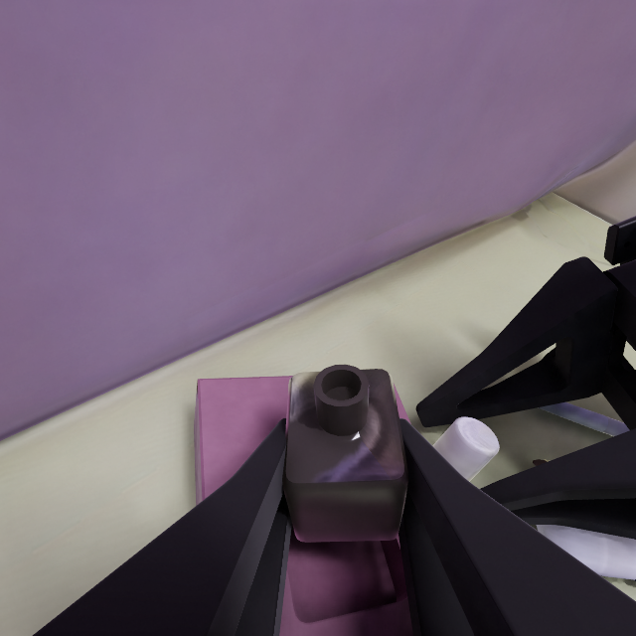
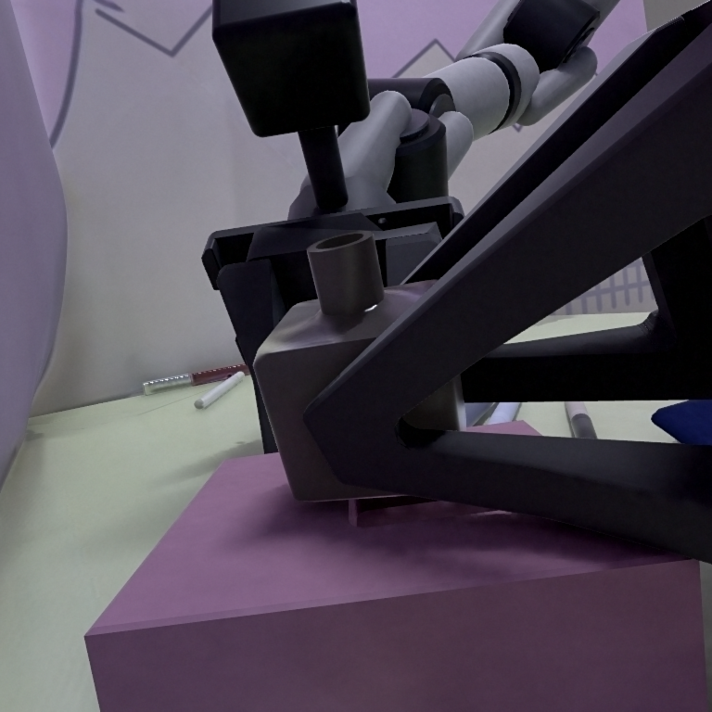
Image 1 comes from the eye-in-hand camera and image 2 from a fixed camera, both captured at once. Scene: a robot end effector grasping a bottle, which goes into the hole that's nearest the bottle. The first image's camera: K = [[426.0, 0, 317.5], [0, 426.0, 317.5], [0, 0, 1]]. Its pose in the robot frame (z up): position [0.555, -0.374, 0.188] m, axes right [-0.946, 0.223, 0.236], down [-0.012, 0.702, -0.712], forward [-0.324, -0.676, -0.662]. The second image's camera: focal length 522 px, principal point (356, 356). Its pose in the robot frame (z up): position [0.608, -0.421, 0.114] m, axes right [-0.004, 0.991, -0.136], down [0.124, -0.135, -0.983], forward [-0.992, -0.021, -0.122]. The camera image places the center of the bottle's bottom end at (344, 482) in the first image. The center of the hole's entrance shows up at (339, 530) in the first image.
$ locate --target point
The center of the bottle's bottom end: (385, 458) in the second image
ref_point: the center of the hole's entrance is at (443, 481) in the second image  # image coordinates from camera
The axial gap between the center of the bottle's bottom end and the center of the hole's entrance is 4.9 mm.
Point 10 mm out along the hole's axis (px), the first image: (350, 515)
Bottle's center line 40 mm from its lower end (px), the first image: (346, 388)
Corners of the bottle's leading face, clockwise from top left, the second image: (325, 431), (467, 416), (468, 496), (290, 508)
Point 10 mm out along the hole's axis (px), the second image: (437, 430)
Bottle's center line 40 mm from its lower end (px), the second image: (336, 260)
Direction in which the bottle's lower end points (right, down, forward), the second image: [0.23, 0.90, 0.36]
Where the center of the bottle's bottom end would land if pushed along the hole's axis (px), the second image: (389, 482)
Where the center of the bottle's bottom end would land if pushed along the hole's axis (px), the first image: (339, 490)
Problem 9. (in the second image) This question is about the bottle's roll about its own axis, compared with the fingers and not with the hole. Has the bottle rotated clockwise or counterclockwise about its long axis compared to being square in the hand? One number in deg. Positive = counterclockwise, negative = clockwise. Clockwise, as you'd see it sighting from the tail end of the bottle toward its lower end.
1
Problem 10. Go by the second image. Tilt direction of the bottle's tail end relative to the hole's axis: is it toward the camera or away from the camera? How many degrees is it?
Toward, 15°
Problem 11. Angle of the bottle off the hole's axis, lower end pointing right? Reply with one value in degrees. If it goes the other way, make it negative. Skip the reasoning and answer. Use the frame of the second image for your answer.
5
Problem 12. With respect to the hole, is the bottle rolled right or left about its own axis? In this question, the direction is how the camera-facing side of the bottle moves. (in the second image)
Left
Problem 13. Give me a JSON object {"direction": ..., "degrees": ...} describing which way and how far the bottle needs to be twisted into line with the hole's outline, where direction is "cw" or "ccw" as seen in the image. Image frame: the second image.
{"direction": "ccw", "degrees": 14}
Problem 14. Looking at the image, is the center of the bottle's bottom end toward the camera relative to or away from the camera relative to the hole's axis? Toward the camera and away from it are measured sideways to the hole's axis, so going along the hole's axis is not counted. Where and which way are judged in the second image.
Away
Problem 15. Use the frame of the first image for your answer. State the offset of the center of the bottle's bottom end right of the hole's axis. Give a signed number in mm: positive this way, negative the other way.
0.5
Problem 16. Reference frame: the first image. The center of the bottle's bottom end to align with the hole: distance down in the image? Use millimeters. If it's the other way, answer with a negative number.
10.8
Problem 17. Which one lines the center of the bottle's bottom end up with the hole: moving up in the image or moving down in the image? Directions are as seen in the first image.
Down
